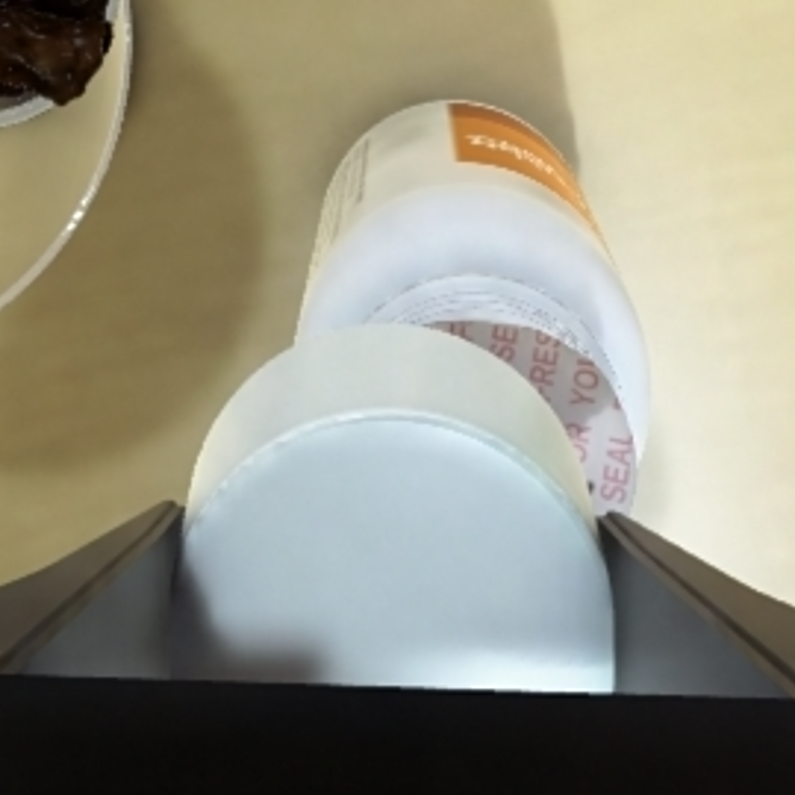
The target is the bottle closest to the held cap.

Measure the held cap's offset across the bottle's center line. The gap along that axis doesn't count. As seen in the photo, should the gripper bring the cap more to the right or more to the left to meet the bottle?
It should bring it more to the right.
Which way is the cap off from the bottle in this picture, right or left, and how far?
Left, 10.6 mm
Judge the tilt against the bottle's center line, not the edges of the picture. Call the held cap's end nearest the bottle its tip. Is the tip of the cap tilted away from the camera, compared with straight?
No
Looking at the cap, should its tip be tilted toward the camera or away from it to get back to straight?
away
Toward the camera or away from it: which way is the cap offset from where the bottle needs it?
Toward
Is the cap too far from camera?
No
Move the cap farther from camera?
Yes
